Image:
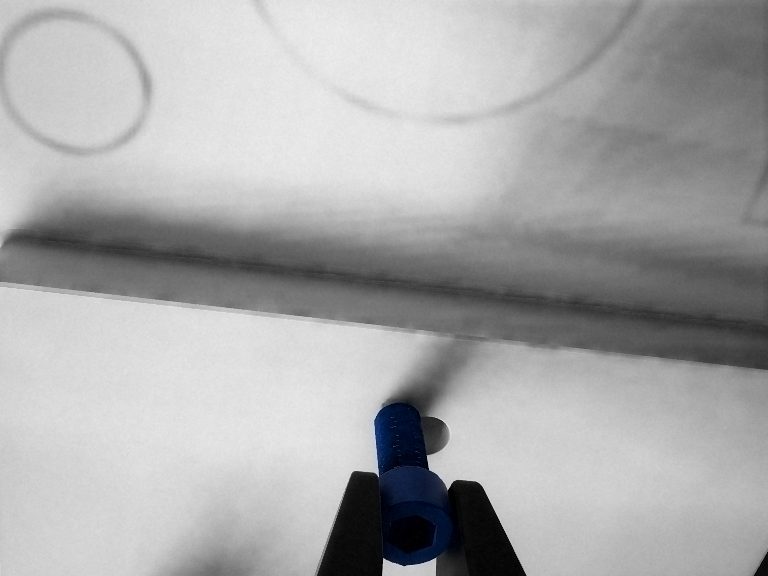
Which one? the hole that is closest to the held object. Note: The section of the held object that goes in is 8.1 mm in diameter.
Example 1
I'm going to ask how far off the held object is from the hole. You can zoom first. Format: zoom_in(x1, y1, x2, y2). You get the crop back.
zoom_in(290, 306, 560, 576)
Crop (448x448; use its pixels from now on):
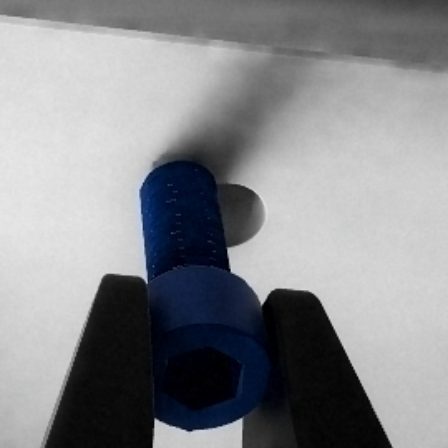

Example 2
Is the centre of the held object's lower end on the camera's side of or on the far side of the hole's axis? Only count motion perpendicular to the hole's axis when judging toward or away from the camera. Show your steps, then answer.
Leading end at [178, 189], hole at [223, 216]
Gap along the axis ≈ 0.6 mm
Pushed straight in, it lands at [177, 185]
Its miss has a component of 36.1 px towards the camera
Scale that way ≈ 7.13 px/mm
Offset = 36.1 / 7.13 = 5.1 mm
So: camera's side

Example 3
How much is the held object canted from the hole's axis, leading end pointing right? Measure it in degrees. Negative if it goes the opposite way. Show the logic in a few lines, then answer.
Leading end at [178, 189]
20 mm back along its center line: [194, 316]
If it were straight, that would be at [191, 330]
The difference has a component of 4.1 px right
At about 10.71 px/mm, that's 4.1 / 10.71 = 0.4 mm
Its tail end leans asin(0.4 / 20) = 1° that way, so its leading end points left
So: -1

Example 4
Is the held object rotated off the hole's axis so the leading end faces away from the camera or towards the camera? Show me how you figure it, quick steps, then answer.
If it were straight, the held object would be seen about 41° from end-on
It's seen about 36° from end-on
Its tail end leans 41 - 36 = 5° towards the camera, so its leading end points away from the camera
So: away

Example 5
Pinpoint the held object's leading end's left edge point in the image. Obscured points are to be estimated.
[139, 193]

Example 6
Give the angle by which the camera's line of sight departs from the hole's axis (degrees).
42 degrees
